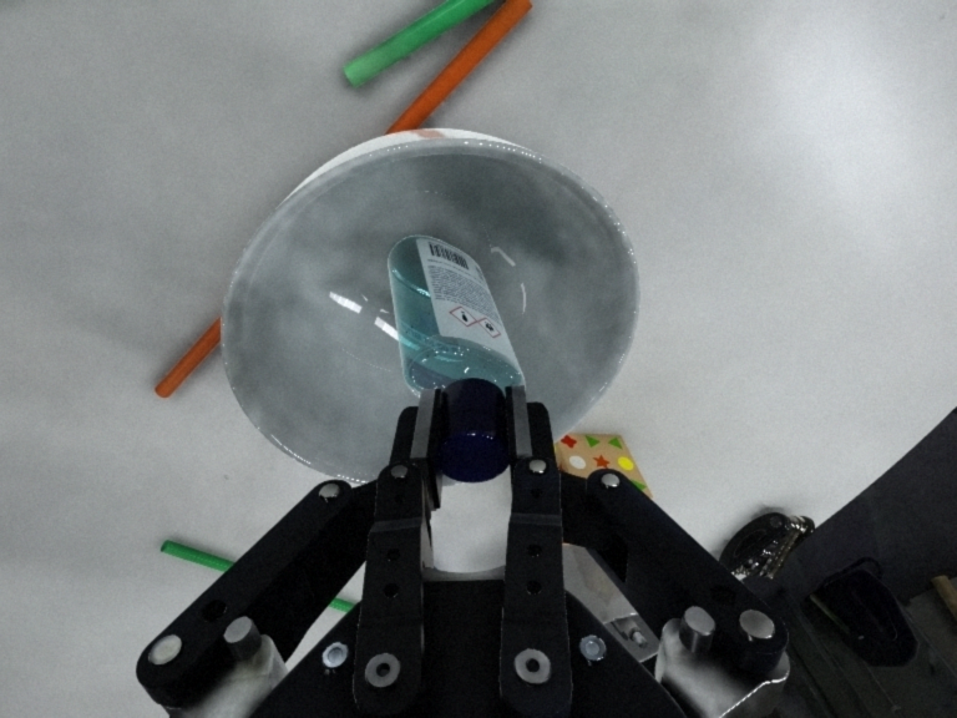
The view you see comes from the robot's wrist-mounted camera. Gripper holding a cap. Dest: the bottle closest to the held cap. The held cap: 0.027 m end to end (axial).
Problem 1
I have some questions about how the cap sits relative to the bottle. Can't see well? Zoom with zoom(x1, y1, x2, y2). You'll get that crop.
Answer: zoom(390, 340, 550, 500)
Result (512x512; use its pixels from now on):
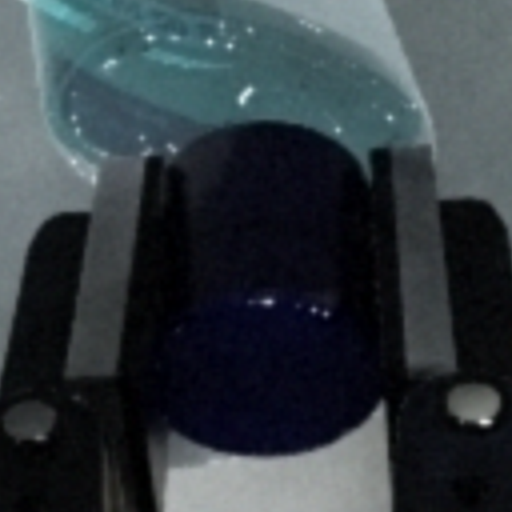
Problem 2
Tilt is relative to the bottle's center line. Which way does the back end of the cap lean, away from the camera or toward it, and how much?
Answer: Toward the camera, 2 degrees.
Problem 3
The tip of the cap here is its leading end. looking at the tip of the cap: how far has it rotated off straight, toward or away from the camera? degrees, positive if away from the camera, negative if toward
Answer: +2°
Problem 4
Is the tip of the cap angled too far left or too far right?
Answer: Too far right
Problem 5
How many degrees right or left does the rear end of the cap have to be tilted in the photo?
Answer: 11° right.
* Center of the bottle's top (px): (257, 166)
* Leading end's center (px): (264, 199)
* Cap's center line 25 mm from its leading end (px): (265, 374)
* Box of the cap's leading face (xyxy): [156, 118, 371, 273]
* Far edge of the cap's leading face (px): (284, 272)
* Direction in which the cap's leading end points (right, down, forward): [-0.01, -0.64, 0.77]
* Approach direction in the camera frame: [-0.20, -0.63, 0.75]
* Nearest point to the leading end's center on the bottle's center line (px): (265, 196)
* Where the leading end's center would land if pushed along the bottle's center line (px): (256, 169)
